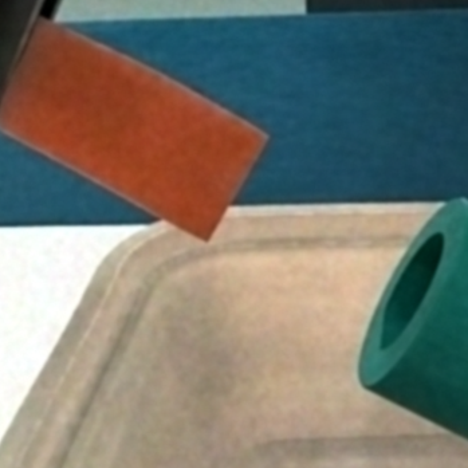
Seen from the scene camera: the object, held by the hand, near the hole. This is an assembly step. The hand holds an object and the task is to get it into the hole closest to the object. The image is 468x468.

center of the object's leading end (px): (240, 190)
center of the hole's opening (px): (409, 290)
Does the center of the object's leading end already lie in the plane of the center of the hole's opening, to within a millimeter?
no
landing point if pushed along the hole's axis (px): (412, 281)
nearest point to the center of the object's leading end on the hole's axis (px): (236, 198)
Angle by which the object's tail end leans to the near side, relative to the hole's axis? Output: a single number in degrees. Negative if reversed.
-3
